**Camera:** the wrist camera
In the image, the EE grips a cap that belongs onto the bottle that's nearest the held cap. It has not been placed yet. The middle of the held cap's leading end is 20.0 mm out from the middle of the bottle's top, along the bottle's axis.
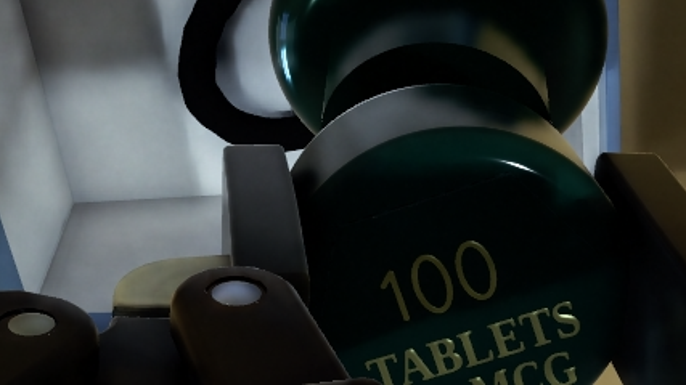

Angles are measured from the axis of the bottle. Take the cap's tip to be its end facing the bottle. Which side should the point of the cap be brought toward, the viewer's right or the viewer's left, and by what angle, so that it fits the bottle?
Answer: The viewer's right, 8°

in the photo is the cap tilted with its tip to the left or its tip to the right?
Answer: left
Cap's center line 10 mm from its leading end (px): (445, 268)
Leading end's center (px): (433, 232)
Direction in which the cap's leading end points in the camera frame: [0.04, -0.29, 0.96]
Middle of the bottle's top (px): (434, 140)

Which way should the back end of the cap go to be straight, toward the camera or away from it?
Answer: Away from the camera, by 14°.

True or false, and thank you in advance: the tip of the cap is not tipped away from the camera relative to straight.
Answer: False
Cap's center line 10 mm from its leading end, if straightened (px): (433, 285)

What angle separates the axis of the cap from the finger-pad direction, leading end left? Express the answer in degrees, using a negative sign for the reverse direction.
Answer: -1
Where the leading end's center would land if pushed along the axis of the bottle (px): (433, 140)
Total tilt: 16°
